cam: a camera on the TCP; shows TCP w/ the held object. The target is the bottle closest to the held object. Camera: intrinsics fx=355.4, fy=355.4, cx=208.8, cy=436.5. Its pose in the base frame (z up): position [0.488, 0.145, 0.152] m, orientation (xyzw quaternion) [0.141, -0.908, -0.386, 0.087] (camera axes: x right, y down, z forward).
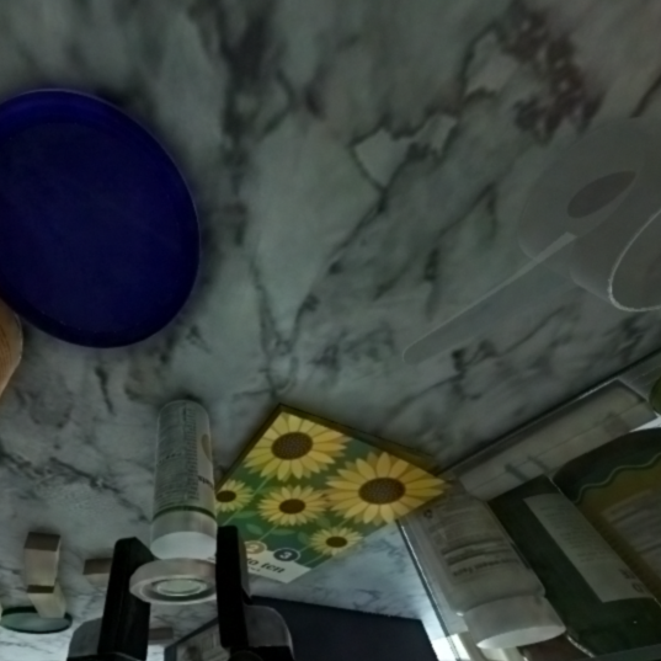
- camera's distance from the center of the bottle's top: 15.9 cm
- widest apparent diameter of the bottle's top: 69 px
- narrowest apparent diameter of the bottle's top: 31 px
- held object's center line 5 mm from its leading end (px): (179, 588)
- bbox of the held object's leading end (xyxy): [134, 557, 224, 588]
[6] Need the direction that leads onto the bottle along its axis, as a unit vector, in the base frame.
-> [0.00, 0.00, -1.00]
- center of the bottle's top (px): (184, 548)
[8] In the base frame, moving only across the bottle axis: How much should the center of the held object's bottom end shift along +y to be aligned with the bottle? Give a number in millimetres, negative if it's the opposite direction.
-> 16.7
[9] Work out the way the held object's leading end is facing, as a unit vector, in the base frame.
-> [0.01, -0.06, -1.00]
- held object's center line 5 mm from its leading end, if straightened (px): (179, 588)
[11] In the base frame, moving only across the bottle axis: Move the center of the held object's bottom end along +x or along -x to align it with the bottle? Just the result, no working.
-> -x
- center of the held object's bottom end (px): (179, 574)
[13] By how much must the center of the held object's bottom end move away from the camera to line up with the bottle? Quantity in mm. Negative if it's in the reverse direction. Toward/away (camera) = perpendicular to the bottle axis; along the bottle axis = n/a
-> 17.8
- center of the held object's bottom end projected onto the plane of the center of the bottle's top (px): (179, 527)
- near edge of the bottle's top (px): (184, 531)
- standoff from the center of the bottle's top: 18.4 mm
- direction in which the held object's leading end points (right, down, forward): [-0.04, -0.77, 0.64]
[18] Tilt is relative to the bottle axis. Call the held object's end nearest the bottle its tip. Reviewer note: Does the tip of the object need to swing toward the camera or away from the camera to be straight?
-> The tip needs to swing 4° away from the camera.
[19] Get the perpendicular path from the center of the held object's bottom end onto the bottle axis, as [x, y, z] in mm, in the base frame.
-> [-6.6, 16.7, 0.0]
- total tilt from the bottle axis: 4°
